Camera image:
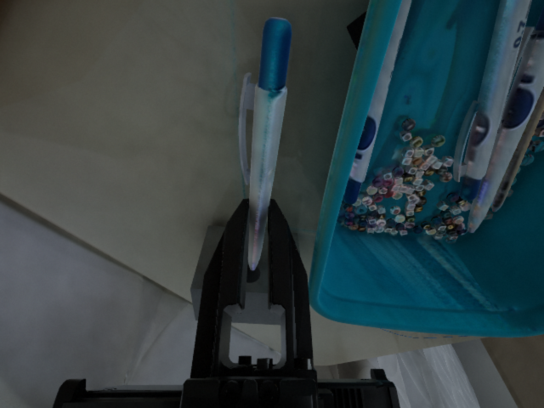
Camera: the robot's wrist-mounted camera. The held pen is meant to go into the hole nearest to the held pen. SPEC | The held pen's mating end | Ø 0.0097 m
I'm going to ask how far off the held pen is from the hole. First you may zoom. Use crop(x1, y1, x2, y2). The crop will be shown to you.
crop(210, 220, 310, 320)
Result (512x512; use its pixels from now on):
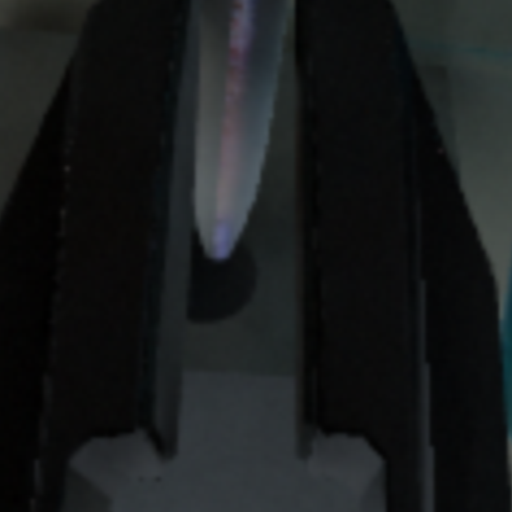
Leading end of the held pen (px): [217, 249]
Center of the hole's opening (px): [203, 274]
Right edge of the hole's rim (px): [257, 279]
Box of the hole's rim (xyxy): [150, 228, 257, 323]
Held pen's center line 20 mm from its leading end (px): [225, 169]
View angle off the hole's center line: 34 degrees
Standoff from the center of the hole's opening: 2.2 mm
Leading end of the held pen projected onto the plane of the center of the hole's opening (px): [216, 258]

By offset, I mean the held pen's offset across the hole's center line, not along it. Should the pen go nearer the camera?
Yes

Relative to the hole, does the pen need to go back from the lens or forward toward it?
Forward toward the lens, 2.7 mm.

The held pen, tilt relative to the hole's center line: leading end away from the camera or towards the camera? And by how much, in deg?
6 degrees away

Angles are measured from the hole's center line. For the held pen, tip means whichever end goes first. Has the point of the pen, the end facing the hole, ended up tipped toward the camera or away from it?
Away from it

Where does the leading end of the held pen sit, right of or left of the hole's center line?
Right

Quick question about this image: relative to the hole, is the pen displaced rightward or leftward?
It's displaced rightward.
